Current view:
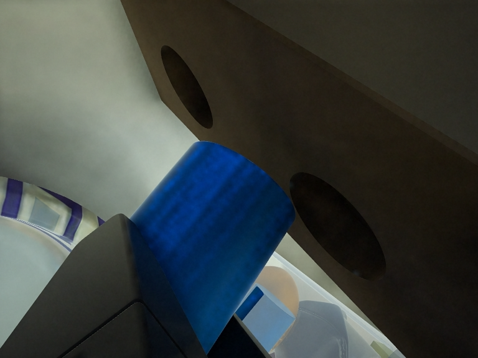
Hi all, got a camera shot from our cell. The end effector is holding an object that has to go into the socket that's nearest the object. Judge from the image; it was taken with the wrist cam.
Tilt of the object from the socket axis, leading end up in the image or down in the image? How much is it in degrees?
Up, 18°
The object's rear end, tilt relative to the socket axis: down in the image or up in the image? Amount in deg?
Down, 18°
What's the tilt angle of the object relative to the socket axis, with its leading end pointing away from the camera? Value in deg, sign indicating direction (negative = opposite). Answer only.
3
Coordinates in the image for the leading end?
(241, 183)
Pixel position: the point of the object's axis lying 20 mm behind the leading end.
(189, 254)
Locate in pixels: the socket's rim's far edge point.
(311, 234)
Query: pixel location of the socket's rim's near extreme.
(362, 216)
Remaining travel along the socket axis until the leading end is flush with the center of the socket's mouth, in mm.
11.7 mm
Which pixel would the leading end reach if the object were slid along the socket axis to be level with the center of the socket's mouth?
(280, 157)
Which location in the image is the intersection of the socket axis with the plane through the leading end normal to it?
(294, 256)
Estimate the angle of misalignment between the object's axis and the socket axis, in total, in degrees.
18°
